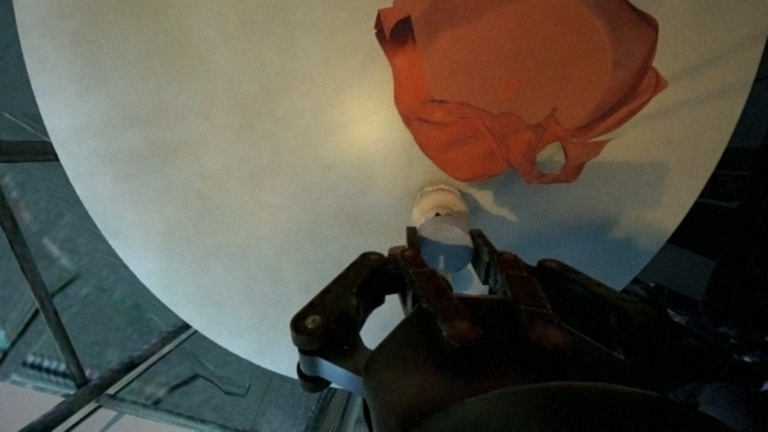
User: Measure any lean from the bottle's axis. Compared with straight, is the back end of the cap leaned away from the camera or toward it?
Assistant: Away from the camera

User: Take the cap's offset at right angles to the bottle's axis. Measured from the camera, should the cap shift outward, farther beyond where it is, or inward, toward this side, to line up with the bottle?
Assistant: Outward

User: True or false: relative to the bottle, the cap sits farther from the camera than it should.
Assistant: False
